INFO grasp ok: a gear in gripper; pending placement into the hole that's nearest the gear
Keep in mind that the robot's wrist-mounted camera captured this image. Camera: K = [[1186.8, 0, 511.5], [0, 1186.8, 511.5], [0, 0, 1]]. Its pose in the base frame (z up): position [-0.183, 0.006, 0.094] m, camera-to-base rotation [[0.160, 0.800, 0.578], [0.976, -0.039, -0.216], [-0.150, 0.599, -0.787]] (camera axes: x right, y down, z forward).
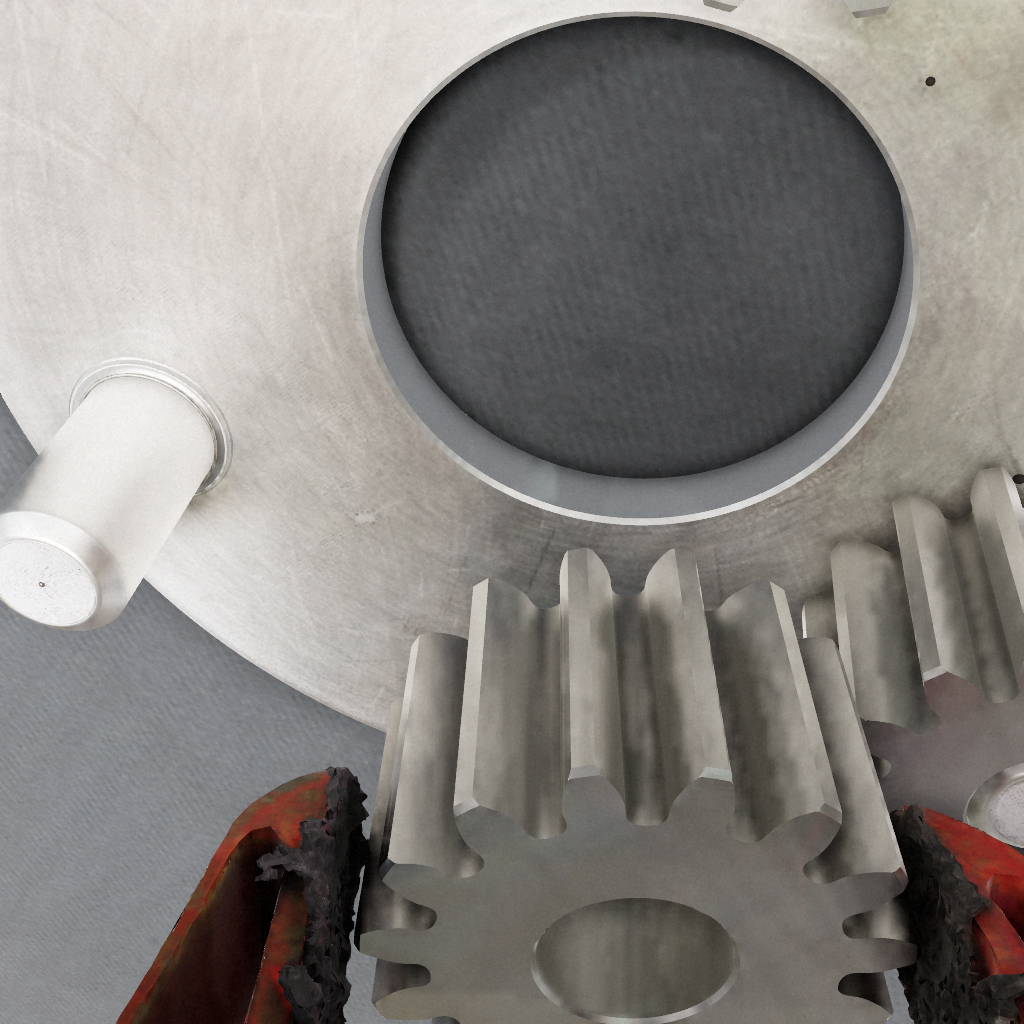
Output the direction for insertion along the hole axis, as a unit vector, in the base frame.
[0.00, 0.00, -1.00]
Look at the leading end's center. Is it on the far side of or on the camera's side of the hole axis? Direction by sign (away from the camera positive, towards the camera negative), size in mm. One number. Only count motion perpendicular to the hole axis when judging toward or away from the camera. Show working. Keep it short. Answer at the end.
Leading end at (619, 727), hole at (627, 303)
Gap along the axis ≈ 23.5 mm
Pushed straight in, it lands at (636, 567)
Its miss has a component of 258.8 px away from the camera
Scale that way ≈ 8.26 px/mm
Offset = 258.8 / 8.26 = 31.3 mm
So: +31.3
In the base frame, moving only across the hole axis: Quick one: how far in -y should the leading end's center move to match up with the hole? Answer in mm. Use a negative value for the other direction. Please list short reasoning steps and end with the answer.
Move right ≈ -4.2 mm, along [0.20, 0.98, 0.00]
Move away from the camera ≈ -31.3 mm, along [0.98, -0.20, 0.00]
y: -4.2 × 0.98 + -31.3 × -0.2 = 2.1 mm
So: -2.1
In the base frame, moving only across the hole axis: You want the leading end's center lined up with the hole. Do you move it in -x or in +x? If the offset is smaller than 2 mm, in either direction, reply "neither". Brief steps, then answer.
Move right ≈ -4.2 mm, along [0.20, 0.98, 0.00]
Move away from the camera ≈ -31.3 mm, along [0.98, -0.20, 0.00]
x: -4.2 × 0.2 + -31.3 × 0.98 = -31.5 mm
So: -x
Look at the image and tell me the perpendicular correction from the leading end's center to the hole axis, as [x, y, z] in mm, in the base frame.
[-31.5, 2.3, 0.0]
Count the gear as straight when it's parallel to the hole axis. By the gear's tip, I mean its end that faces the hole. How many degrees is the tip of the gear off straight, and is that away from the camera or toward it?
3°, away from the camera
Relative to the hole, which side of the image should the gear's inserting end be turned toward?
Right
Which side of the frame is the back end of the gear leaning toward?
Right
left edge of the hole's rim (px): (359, 274)
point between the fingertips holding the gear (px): (623, 855)
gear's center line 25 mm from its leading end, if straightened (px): (593, 970)
